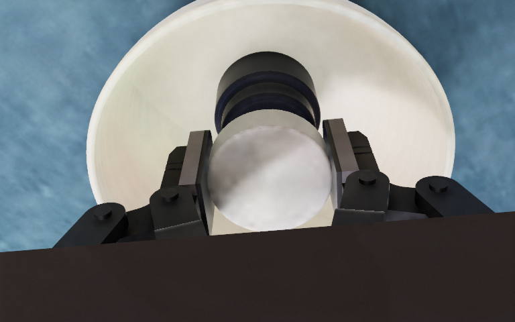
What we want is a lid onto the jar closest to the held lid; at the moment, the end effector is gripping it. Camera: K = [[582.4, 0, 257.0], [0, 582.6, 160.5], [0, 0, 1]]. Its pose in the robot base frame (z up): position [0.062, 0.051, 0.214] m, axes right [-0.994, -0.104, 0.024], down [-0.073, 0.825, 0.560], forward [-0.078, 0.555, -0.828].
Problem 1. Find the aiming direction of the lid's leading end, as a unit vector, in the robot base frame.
[-0.03, 0.08, -1.00]
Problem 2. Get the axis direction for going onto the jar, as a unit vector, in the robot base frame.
[0.00, 0.00, -1.00]
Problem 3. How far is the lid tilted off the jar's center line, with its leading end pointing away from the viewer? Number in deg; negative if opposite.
+5
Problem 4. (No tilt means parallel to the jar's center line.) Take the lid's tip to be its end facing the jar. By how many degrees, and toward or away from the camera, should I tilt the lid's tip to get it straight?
5 degrees, toward the camera.
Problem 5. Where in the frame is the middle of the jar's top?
[269, 138]
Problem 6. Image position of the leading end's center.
[269, 162]
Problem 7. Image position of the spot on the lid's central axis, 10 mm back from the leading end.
[269, 178]
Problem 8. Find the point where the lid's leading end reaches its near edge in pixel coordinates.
[265, 108]
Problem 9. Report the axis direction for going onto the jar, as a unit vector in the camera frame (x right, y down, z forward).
[-0.02, -0.56, 0.83]
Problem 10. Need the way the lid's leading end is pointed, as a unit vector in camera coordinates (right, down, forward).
[-0.01, -0.49, 0.87]
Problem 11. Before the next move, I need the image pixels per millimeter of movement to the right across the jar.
2.8
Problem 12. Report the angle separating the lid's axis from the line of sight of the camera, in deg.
30°
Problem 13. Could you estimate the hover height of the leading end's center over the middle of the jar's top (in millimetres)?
15.3 mm
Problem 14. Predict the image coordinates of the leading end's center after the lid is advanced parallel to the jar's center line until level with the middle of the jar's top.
[267, 138]
